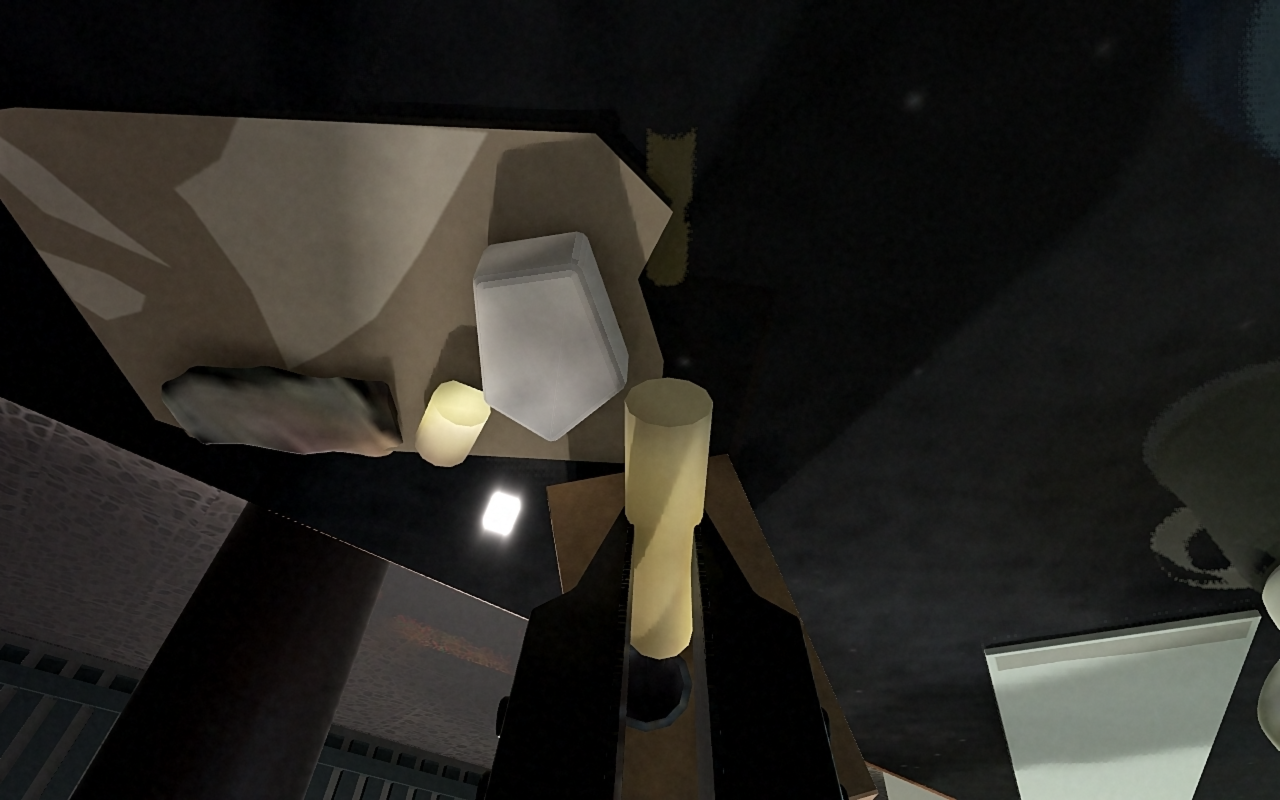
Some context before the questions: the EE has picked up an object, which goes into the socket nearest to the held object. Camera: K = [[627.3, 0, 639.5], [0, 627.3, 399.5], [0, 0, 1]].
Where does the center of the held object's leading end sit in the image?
[659, 629]
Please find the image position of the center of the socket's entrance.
[646, 682]
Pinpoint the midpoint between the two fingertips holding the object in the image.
[663, 508]
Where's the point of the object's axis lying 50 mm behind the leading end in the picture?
[667, 441]
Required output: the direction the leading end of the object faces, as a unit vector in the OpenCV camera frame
[-0.01, 0.83, 0.56]
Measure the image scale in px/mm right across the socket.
4.3
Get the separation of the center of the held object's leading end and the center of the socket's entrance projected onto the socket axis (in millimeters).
21 mm
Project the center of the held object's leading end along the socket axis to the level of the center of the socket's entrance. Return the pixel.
[656, 670]
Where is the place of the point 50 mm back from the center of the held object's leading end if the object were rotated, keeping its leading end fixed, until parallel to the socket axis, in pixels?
[668, 480]
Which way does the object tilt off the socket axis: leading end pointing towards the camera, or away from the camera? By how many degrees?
Towards, 10.1°
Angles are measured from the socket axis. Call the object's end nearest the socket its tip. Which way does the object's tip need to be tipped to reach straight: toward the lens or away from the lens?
Away from the lens, by 10.1°.
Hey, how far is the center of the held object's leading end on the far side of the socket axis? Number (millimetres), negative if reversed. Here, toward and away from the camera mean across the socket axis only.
3
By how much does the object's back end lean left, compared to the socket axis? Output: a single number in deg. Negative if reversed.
0.6
